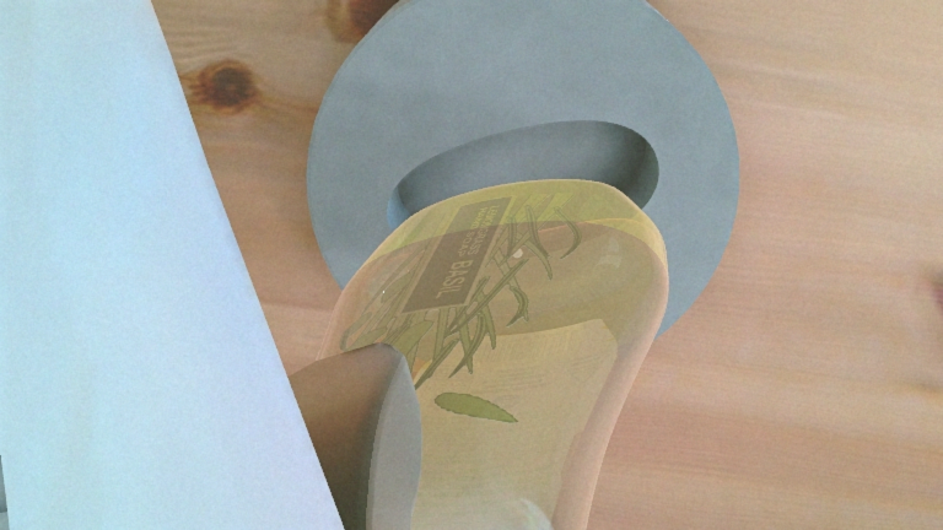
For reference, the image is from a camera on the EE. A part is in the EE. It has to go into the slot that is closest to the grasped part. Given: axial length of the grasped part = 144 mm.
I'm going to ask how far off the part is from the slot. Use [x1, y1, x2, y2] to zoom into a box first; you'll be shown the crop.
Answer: [310, 20, 820, 530]
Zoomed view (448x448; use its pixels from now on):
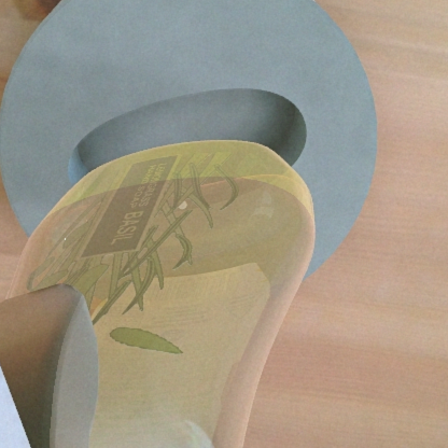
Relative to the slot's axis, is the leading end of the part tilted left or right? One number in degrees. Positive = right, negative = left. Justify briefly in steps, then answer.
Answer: Leading end at (183, 201)
50 mm back along its center line: (147, 287)
If it were straight, that would be at (185, 279)
The difference has a component of 37.9 px left
At about 4.25 px/mm, that's 37.9 / 4.25 = 8.9 mm
Its back end leans asin(8.9 / 50) = 10° that way, so its leading end points right
Answer: 10
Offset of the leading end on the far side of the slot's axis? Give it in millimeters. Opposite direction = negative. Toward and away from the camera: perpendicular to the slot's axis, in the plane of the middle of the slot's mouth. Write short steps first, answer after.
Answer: Leading end at (183, 201), slot at (185, 154)
Gap along the axis ≈ 29.9 mm
Pushed straight in, it lands at (182, 167)
Its miss has a component of 13.1 px to the far side
Scale that way ≈ 2.94 px/mm
Offset = 13.1 / 2.94 = 4.5 mm
Answer: 4.5
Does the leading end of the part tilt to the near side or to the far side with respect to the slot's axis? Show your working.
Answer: Leading end at (183, 201)
50 mm back along its center line: (147, 287)
If it were straight, that would be at (185, 279)
The difference has a component of 8.3 px to the far side
At about 3.79 px/mm, that's 8.3 / 3.79 = 2.2 mm
Its back end leans asin(2.2 / 50) = 3° that way, so its leading end points to the near side
Answer: Near side
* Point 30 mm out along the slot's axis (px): (186, 186)
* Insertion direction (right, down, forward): [0.04, -0.38, 0.92]
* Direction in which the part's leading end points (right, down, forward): [0.21, -0.42, 0.88]
